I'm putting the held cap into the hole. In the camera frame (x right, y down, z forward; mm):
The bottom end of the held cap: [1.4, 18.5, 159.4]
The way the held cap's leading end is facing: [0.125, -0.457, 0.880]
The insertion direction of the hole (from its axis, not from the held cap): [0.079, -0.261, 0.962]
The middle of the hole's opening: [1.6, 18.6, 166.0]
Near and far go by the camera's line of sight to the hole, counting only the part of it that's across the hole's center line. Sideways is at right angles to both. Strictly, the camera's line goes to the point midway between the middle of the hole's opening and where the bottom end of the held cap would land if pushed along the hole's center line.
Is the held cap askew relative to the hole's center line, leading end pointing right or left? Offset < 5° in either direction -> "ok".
ok

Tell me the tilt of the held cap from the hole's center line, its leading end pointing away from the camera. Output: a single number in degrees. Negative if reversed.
-12

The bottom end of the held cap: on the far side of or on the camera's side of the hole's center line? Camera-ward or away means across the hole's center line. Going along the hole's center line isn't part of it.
camera's side
